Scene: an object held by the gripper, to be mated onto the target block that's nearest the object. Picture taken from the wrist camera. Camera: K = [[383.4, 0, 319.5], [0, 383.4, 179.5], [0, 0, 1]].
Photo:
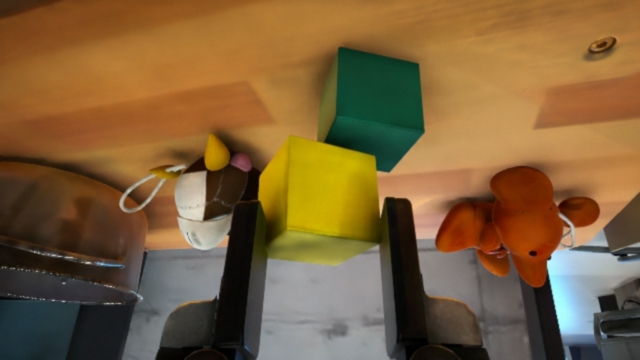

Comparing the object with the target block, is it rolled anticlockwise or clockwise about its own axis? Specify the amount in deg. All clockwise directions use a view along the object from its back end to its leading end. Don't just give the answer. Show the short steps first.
Across its leading end, its midline runs from [273, 156] to [353, 174]
Matched to the target block, that would run from [270, 161] to [356, 170]
So it's rolled about 12° clockwise
Answer: clockwise, 12°

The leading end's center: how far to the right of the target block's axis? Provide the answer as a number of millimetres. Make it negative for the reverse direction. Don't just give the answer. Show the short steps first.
Leading end at [314, 165], target block at [366, 148]
Gap along the axis ≈ 7.8 mm
Pushed straight on, it lands at [316, 145]
Its miss has a component of 50.1 px to the left
Scale that way ≈ 2.94 px/mm
Offset = 50.1 / 2.94 = 17.0 mm
Answer: -17.0

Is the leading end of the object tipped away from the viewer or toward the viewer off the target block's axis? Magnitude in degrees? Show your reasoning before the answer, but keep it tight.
If it were straight, the object would be seen about 62° from end-on
It's seen about 61° from end-on
Its back end leans 62 - 61 = 1° toward the viewer, so its leading end points away from the viewer
Answer: away, 1°

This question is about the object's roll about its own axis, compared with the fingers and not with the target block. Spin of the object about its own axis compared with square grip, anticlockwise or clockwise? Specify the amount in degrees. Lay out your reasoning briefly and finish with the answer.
Across its leading end, its midline runs from [273, 156] to [353, 174]
Square in the fingers, that would run from [270, 166] to [359, 164]
So it's rolled about 27° clockwise
Answer: clockwise, 27°

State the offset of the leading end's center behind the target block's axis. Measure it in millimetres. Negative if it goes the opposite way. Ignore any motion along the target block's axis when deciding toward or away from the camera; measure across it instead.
-0.9

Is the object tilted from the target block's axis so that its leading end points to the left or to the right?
left
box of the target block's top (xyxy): [314, 116, 426, 173]
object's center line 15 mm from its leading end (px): [314, 207]
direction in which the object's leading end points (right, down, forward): [-0.01, -0.89, 0.45]
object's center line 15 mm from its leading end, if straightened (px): [312, 207]
